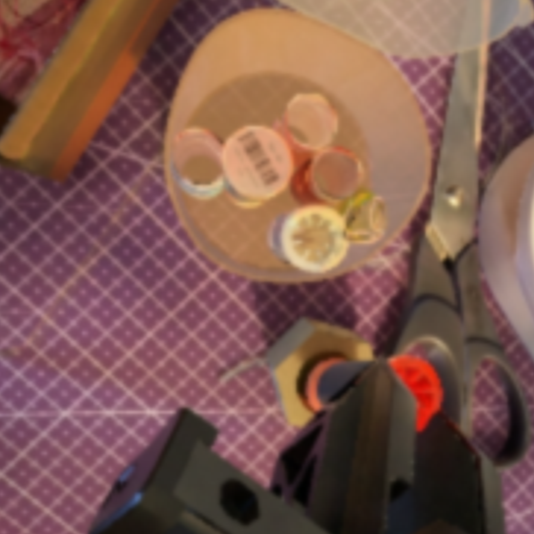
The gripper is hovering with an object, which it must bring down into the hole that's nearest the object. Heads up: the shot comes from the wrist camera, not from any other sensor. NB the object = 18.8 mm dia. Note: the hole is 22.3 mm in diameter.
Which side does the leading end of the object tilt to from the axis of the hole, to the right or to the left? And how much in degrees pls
Can't tell exactly from this view: somewhere between 28° left and 19° right. A closer look or another angle would help.
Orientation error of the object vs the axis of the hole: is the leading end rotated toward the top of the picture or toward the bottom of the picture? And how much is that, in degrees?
Hard to tell from this view: probably between 7° up and 39° down. A closer look or another angle would help.
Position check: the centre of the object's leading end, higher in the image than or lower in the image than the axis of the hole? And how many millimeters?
Higher, 0.4 mm
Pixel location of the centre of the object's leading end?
(335,388)
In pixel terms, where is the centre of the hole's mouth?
(330,384)
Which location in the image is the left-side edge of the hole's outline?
(296,386)
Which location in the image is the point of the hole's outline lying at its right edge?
(363,382)
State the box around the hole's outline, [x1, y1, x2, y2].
[296, 350, 363, 416]
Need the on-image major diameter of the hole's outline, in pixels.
68 px
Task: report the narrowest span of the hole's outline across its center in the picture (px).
65 px
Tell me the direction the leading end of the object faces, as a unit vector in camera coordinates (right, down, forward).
[-0.42, 0.00, 0.91]
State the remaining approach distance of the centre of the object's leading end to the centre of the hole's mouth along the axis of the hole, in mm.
Can't tell exactly from nearly end-on: probably 0 to 23 mm. A look from the side would settle it.
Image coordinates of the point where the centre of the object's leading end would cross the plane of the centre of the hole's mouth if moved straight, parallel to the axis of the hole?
(330,382)
